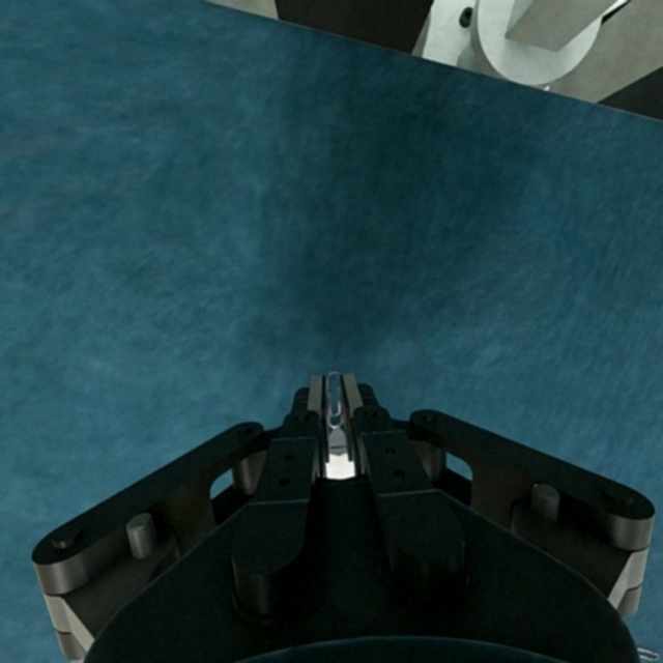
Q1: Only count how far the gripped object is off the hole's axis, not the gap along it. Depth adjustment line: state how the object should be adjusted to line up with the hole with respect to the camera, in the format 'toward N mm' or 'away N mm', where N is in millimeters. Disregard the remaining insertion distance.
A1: away 6.7 mm
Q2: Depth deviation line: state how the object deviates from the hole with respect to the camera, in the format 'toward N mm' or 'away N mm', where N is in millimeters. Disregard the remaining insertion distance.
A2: toward 6.7 mm
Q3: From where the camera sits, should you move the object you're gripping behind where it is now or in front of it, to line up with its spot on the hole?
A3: Behind
